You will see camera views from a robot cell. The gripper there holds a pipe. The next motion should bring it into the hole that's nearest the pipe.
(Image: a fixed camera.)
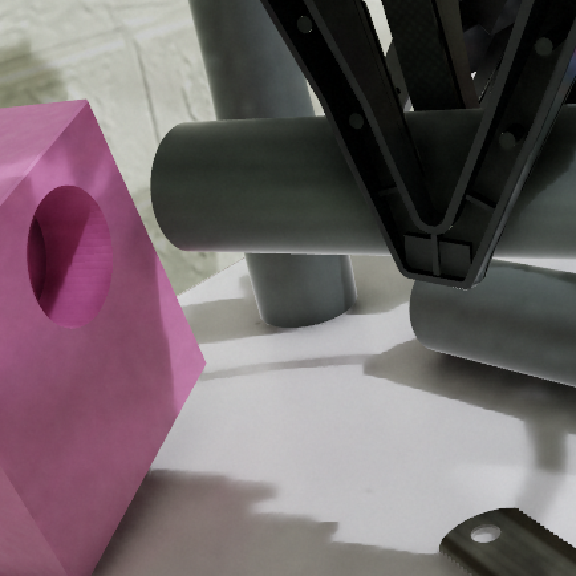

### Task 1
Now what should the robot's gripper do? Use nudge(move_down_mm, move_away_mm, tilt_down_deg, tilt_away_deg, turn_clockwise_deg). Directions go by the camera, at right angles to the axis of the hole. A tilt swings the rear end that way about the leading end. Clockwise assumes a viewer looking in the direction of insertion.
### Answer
nudge(13.1, -4.5, -3, 6, 0)
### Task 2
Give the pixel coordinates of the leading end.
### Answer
(189, 186)
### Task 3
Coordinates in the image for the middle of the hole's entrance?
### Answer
(72, 256)
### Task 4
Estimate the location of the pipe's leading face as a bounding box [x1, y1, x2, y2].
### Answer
[149, 122, 225, 250]
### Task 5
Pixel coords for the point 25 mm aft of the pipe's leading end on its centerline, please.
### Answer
(294, 185)
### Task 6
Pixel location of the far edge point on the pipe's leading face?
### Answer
(226, 186)
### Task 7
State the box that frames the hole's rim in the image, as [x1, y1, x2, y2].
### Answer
[26, 185, 112, 328]
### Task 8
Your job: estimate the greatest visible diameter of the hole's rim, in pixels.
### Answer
143
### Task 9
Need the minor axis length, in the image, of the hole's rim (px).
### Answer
85
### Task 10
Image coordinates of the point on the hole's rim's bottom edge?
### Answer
(76, 328)
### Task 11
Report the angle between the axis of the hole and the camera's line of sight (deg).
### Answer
54
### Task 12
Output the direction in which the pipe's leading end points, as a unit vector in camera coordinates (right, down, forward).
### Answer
[-0.86, -0.01, 0.52]
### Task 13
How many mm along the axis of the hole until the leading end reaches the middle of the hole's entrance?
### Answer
26.9 mm
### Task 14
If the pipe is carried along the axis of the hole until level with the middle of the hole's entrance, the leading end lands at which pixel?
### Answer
(80, 194)
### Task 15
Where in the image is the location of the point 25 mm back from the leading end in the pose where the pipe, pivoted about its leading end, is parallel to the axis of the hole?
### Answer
(299, 179)
